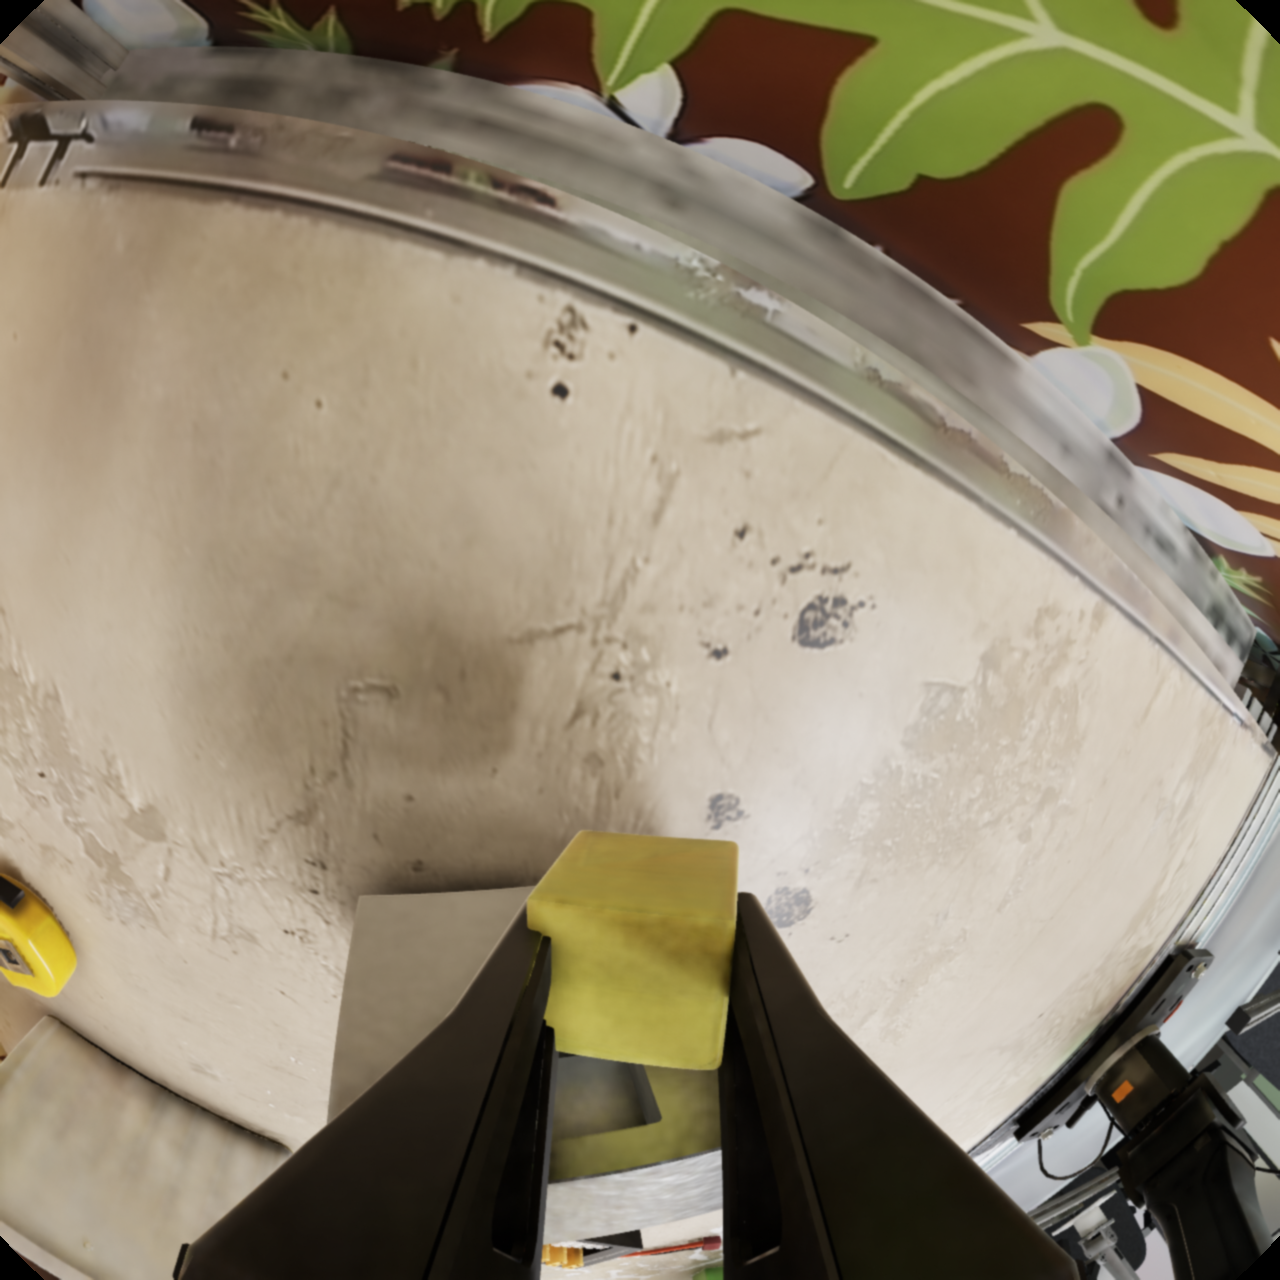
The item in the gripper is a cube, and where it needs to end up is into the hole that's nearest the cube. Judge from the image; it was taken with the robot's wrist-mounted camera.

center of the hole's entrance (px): [564, 1072]
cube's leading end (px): [641, 1011]
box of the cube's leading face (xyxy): [534, 958, 729, 1074]
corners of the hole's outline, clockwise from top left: [479, 1022], [623, 1005], [663, 1121], [493, 1146]
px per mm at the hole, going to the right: 5.0
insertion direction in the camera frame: [-0.03, 0.96, 0.28]
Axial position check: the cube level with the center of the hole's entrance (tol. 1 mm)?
no
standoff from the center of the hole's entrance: 20 mm
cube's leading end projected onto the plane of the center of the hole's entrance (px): [637, 1069]
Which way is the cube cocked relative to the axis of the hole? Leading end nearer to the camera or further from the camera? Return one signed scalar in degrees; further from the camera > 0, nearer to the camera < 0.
-13
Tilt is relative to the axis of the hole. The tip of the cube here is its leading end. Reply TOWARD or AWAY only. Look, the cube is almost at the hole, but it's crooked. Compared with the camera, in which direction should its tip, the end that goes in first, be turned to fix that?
AWAY
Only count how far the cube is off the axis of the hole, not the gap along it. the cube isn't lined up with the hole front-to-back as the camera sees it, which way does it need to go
forward, toward the camera
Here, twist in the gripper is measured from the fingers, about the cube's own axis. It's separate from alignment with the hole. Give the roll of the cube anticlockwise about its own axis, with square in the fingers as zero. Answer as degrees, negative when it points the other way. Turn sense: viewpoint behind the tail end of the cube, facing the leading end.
-10
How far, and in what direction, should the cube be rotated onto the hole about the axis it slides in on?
25 degrees counterclockwise
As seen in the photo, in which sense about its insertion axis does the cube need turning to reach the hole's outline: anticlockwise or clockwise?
anticlockwise
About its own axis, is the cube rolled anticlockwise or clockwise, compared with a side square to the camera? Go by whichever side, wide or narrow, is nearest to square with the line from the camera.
clockwise
